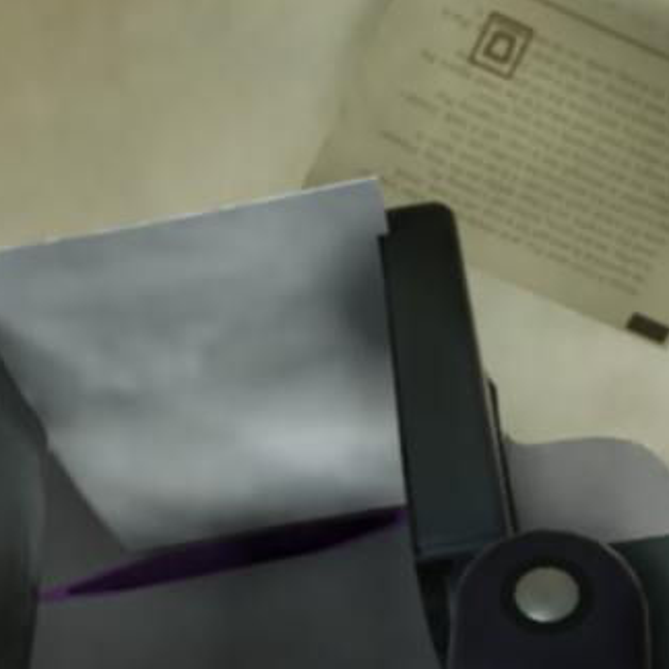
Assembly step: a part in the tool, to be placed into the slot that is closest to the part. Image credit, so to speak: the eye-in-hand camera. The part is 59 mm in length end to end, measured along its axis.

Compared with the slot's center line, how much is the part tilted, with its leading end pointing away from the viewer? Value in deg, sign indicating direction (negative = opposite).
14
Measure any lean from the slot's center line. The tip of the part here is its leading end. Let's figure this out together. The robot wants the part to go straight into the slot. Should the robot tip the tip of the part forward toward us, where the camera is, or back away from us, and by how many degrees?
Forward toward us, 14 degrees.
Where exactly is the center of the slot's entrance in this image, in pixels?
(230, 555)
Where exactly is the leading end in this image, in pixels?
(289, 524)
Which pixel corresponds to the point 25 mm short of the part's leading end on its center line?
(237, 418)
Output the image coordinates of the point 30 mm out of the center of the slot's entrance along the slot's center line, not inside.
(149, 370)
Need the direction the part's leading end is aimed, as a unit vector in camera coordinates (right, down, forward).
[0.21, 0.62, 0.76]
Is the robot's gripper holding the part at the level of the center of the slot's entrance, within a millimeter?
Yes
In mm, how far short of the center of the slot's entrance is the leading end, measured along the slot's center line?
1.0 mm
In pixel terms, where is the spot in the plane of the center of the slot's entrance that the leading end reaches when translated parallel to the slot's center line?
(291, 530)
